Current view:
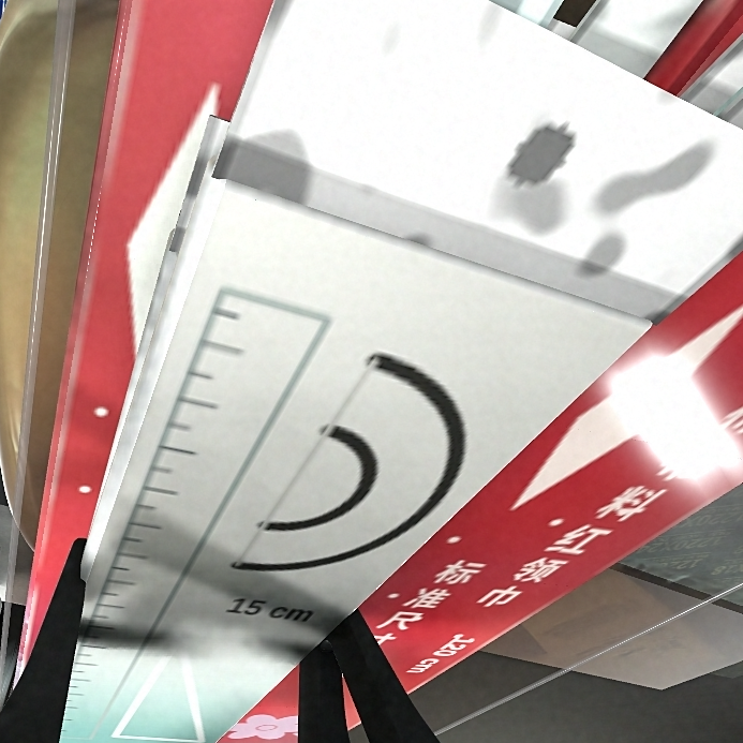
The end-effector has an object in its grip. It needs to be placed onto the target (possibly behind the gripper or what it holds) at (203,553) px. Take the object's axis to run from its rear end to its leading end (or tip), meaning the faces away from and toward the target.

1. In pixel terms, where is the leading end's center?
(204, 592)

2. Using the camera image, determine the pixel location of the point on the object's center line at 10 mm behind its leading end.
(206, 631)

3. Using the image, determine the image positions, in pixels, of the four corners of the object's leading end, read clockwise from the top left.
(210, 148), (619, 290), (202, 730), (29, 718)

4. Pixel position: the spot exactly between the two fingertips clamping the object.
(207, 564)

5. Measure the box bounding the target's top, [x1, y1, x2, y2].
[56, 192, 588, 688]

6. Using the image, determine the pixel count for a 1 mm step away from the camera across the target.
1.9

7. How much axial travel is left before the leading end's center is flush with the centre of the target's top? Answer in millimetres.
15.5 mm

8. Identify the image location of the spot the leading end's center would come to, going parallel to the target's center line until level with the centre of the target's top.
(201, 537)

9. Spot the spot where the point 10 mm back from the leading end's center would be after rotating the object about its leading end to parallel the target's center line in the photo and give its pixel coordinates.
(205, 632)

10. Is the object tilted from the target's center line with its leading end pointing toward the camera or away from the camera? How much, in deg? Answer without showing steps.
Away, 2°

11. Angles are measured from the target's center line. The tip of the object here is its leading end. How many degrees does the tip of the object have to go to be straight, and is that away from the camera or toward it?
2°, toward the camera

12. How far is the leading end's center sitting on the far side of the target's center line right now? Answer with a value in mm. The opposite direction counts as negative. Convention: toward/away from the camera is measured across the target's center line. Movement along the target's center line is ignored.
-8.2

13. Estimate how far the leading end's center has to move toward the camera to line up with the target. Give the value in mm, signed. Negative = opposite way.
-8.2

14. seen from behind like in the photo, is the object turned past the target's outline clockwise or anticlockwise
clockwise

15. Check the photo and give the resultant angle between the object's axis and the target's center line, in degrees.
2°
